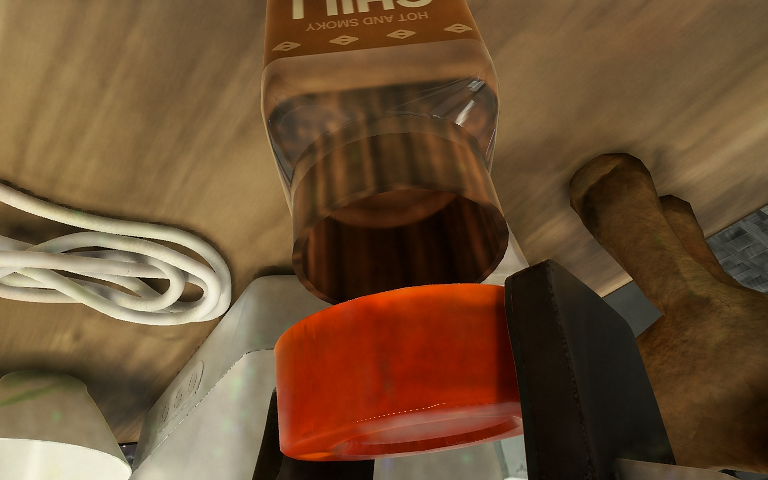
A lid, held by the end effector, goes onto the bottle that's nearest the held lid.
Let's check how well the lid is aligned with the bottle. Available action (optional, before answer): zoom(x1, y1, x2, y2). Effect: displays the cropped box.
zoom(160, 90, 540, 470)
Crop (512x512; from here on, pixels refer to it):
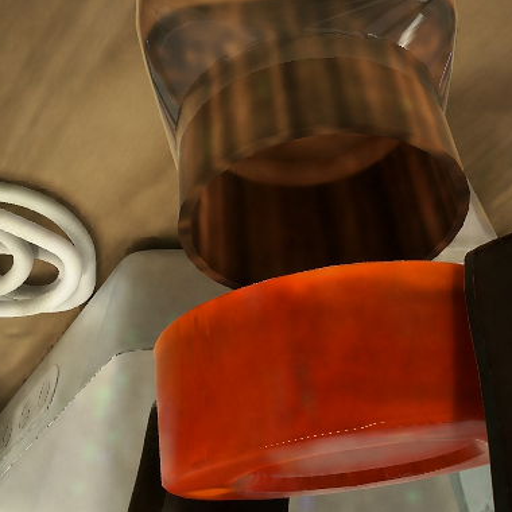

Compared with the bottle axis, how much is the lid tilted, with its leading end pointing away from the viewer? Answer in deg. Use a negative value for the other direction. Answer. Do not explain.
-8.7

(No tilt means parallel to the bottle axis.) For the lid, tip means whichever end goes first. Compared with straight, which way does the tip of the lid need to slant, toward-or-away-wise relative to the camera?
Away from the camera

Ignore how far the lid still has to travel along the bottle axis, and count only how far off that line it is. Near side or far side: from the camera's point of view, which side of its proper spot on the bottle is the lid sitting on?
Far side

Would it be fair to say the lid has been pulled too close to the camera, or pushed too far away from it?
pushed

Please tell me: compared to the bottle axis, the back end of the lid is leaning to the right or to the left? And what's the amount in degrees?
0.0°
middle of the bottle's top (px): (324, 226)
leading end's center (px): (340, 337)
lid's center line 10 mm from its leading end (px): (353, 420)
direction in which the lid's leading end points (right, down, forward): [-0.12, -0.86, 0.49]
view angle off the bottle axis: 54.1°
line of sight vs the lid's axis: 72.2°
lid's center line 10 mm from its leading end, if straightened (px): (353, 417)
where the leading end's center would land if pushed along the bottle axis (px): (326, 248)
